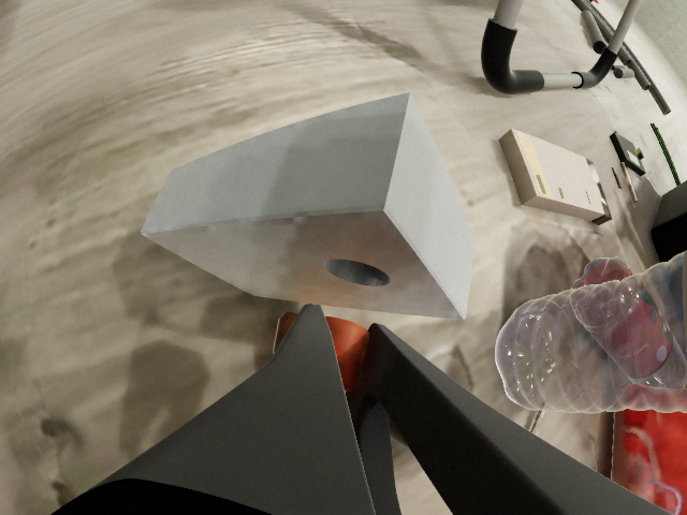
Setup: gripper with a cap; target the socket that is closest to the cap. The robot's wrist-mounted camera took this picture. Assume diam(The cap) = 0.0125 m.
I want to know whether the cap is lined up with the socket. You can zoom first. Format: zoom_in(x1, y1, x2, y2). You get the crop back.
zoom_in(270, 220, 430, 380)
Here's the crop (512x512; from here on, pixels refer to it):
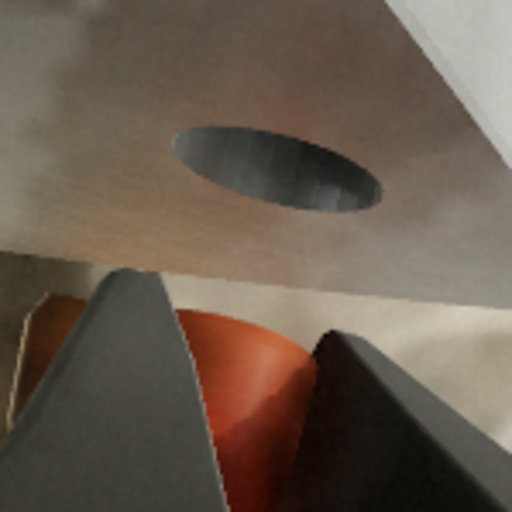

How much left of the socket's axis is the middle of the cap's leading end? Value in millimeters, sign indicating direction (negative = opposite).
0.2

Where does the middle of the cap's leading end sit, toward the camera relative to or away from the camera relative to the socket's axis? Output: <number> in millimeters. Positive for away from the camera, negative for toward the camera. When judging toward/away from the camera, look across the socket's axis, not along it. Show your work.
Leading end at (230, 336), socket at (276, 172)
Gap along the axis ≈ 11.2 mm
Pushed straight in, it lands at (270, 182)
Its miss has a component of 11.5 px away from the camera
Scale that way ≈ 4.48 px/mm
Offset = 11.5 / 4.48 = 2.6 mm
Final answer: 2.6

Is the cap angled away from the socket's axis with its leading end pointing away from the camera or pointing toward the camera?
Away

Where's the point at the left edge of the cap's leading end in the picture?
(139, 311)

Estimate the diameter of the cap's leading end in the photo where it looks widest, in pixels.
188 px

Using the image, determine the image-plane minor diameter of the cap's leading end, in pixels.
43 px

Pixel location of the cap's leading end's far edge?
(225, 355)

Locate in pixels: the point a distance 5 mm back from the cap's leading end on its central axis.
(211, 407)

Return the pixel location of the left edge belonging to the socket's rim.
(170, 144)

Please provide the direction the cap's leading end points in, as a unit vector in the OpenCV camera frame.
[0.25, -0.87, 0.42]

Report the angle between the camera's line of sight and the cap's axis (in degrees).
77°

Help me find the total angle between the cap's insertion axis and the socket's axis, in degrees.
4°
